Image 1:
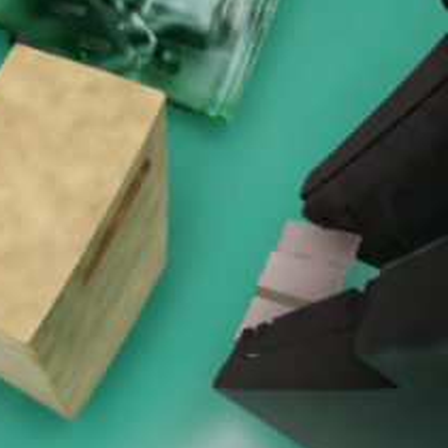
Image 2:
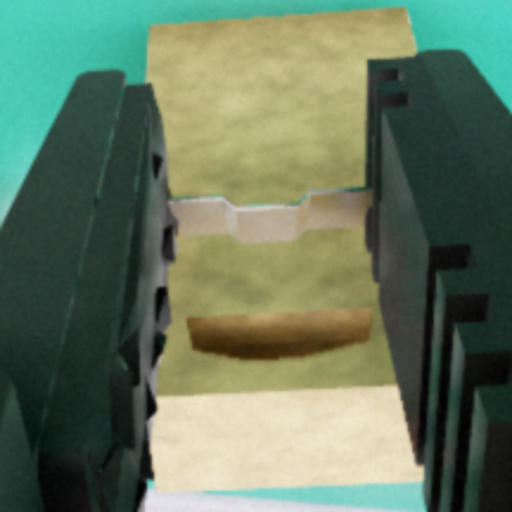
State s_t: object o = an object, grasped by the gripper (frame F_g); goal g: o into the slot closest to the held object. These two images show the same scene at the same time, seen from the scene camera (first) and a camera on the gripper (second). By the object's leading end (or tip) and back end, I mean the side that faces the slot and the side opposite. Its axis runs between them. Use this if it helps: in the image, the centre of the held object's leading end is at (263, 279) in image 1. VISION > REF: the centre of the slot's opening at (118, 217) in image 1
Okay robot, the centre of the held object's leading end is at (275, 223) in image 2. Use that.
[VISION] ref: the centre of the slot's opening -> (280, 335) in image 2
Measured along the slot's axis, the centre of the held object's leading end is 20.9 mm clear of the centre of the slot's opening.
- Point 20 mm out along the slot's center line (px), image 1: (256, 281)
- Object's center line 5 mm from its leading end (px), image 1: (299, 290)
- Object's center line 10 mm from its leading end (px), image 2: (275, 188)
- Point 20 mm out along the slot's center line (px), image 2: (274, 214)
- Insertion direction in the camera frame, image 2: [0.08, 0.65, 0.75]
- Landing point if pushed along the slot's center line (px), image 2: (282, 349)
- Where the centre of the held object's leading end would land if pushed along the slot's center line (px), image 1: (117, 212)
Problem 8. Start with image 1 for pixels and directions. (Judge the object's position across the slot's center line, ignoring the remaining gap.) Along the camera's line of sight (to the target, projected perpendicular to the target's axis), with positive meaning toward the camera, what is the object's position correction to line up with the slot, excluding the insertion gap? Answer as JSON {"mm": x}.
{"mm": -1.6}
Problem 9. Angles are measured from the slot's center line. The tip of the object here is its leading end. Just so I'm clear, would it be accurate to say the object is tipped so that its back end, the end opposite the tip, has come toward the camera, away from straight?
Yes
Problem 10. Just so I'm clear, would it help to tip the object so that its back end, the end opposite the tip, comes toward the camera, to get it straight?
No
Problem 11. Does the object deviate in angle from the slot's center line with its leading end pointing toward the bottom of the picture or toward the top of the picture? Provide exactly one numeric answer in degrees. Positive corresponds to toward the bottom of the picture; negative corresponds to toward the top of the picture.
+8
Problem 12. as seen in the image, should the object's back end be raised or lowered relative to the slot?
it should be lowered.
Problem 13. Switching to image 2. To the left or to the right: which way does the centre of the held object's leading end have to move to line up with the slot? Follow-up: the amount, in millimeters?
Left, 0.1 mm
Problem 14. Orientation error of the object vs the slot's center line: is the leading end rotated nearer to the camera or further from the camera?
Further
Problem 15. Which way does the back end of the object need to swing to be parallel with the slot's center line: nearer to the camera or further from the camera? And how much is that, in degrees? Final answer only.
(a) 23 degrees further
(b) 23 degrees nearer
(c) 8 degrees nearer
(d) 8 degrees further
a
